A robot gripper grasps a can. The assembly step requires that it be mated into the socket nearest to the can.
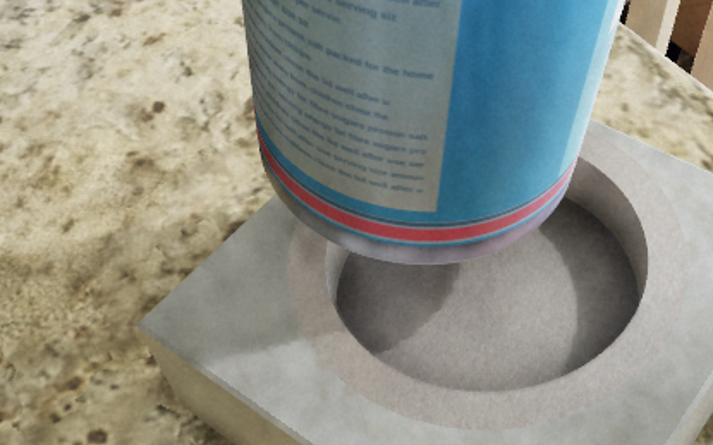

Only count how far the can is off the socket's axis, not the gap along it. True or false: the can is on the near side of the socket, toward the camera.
False

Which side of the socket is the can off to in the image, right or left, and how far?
Left, 13.9 mm

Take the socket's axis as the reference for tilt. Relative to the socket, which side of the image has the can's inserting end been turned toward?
Left

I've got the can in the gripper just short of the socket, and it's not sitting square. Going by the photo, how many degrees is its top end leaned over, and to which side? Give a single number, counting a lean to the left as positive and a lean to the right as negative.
-7°

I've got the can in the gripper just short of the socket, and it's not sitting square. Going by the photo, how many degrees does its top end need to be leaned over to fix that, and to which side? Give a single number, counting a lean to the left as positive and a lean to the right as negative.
7°
